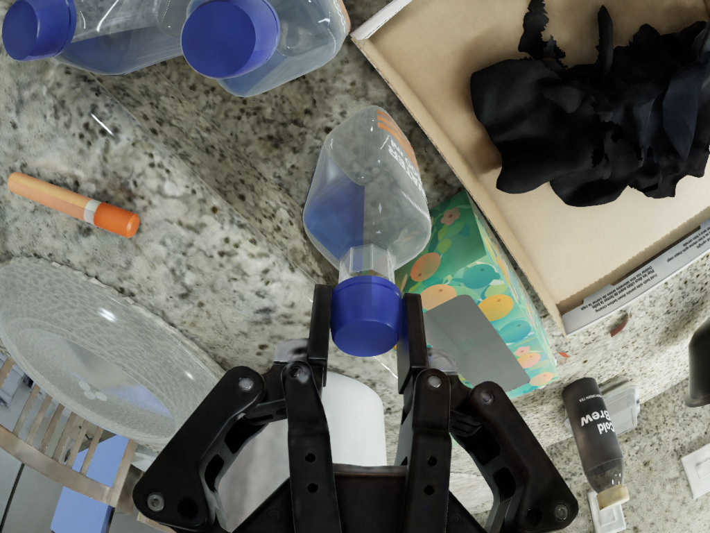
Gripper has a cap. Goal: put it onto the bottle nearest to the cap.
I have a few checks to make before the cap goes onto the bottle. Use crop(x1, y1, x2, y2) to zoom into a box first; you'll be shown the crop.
crop(300, 270, 420, 390)
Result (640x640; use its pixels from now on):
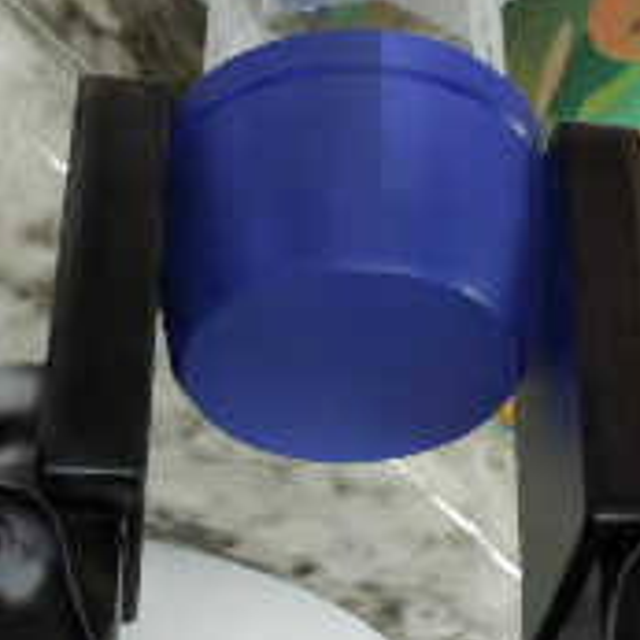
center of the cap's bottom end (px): [349, 158]
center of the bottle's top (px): [355, 101]
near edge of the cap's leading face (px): [350, 17]
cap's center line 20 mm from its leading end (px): [351, 356]
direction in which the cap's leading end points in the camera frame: [0.01, -0.68, 0.73]
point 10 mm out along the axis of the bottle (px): [355, 186]
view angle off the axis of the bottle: 43°
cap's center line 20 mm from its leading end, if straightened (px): [347, 347]
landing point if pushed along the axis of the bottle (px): [349, 100]
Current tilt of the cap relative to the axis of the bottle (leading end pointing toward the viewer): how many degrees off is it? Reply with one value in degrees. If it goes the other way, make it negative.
3
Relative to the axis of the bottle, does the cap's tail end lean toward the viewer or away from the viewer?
away
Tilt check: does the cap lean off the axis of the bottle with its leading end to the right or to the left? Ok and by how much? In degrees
left, 1°
